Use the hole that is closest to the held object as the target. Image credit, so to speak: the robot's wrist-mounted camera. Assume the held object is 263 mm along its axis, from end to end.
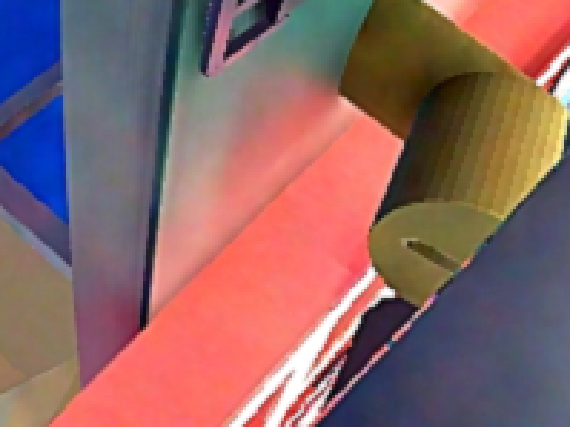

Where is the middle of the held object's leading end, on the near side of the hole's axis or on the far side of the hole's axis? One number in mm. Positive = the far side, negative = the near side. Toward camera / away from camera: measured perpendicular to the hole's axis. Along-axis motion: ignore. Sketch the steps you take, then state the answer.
Leading end at [419, 310], hole at [458, 269]
Gap along the axis ≈ 7.9 mm
Pushed straight in, it lands at [430, 278]
Its miss has a component of 17.6 px to the far side
Scale that way ≈ 3.08 px/mm
Offset = 17.6 / 3.08 = 5.7 mm
Answer: 5.7

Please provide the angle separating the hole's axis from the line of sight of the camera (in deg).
53

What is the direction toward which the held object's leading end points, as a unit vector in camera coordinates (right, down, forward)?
[0.33, -0.79, 0.52]

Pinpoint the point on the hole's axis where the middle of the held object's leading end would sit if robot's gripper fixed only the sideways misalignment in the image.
[448, 302]

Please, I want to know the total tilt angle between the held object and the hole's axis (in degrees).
1
